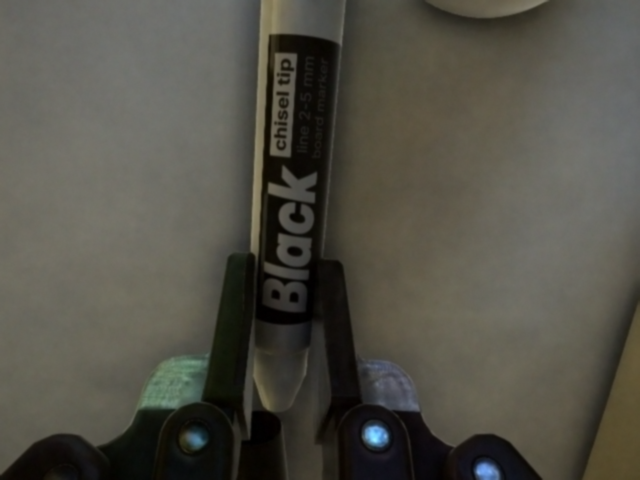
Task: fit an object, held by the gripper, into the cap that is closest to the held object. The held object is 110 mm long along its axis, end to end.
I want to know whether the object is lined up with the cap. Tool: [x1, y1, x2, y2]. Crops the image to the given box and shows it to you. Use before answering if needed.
[150, 210, 420, 480]
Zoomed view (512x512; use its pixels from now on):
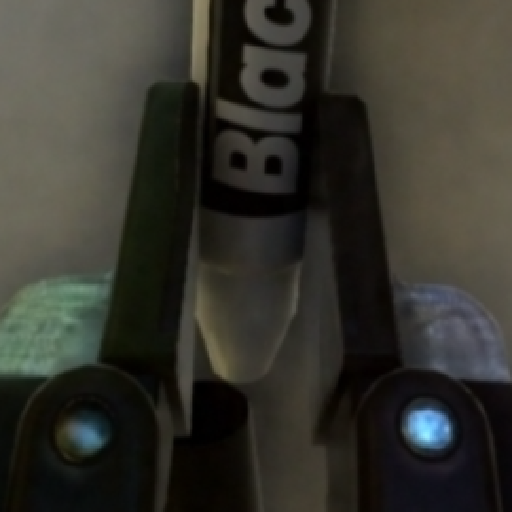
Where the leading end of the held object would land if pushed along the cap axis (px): (242, 423)
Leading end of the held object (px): (241, 365)
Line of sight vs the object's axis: 54°
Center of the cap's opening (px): (199, 412)
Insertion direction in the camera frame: [0.00, 0.97, 0.24]
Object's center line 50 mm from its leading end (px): (262, 30)
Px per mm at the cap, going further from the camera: 4.4

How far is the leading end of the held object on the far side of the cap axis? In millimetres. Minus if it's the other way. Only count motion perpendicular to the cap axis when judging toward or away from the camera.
-3

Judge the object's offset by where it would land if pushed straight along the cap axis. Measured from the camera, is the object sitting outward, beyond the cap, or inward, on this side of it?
Inward

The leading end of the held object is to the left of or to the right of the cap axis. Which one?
Right
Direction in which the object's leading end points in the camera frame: [-0.08, 0.96, 0.26]

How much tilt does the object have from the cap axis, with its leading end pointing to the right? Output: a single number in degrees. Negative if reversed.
-5

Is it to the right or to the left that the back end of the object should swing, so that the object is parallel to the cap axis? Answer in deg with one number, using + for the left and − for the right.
5
